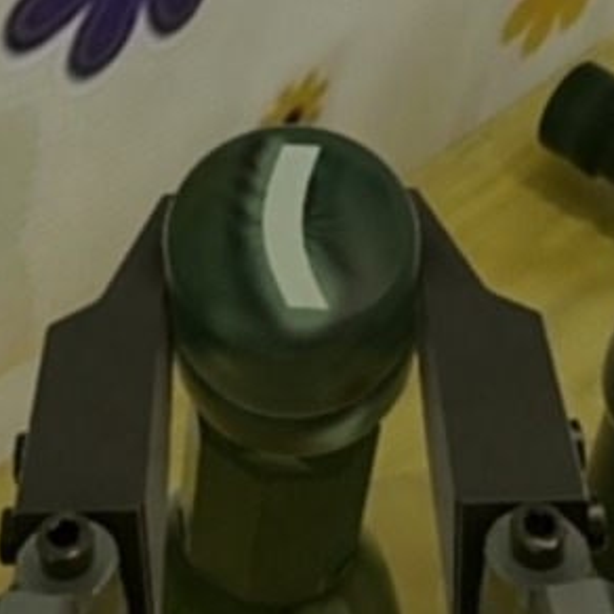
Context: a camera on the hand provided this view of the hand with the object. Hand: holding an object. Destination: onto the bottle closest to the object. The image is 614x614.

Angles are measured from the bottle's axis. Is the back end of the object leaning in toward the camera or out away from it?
toward
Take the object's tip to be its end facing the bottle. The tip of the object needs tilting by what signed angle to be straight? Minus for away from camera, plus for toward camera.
+13°
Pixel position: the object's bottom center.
[294, 344]
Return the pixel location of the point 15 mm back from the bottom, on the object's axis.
[292, 284]
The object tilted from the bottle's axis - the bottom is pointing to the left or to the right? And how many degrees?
5° right
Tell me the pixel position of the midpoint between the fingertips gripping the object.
[290, 202]
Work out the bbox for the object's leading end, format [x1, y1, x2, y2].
[177, 241, 412, 461]
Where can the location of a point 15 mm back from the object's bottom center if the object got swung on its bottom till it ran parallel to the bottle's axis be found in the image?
[306, 263]
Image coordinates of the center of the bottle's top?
[285, 400]
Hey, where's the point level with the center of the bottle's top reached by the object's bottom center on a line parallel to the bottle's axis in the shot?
[286, 402]
